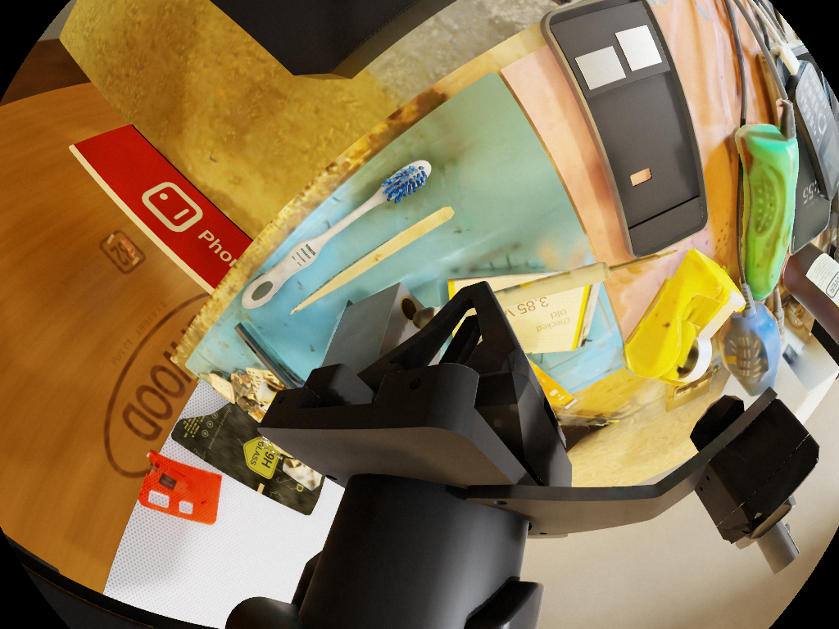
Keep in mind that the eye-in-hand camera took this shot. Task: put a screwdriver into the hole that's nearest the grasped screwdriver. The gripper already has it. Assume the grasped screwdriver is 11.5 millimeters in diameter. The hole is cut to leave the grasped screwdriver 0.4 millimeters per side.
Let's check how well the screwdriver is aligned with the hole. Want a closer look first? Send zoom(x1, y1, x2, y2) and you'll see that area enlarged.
zoom(360, 260, 460, 360)
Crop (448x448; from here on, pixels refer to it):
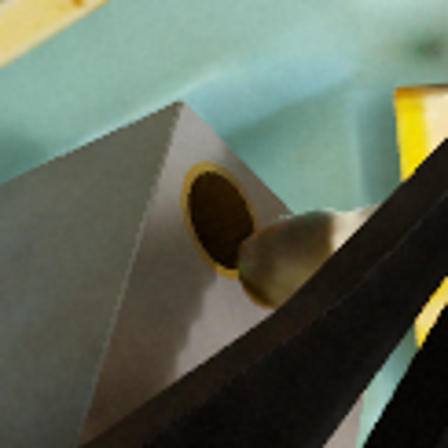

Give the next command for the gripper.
Tilt the screwdriver's back end 4° toward the top of the picture, pivoting on its leading end. Shift the screwdriver 8 mm toward the top of the picture and 2 mm toward the viewer. Then push it straight in.
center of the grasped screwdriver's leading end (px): (259, 273)
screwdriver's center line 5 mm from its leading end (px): (293, 264)
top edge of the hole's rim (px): (204, 171)
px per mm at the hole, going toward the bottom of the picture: 8.4
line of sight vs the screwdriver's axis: 56°
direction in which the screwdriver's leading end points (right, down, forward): [-0.80, 0.22, 0.56]
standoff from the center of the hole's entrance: 1 mm
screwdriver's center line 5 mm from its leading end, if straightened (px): (293, 261)
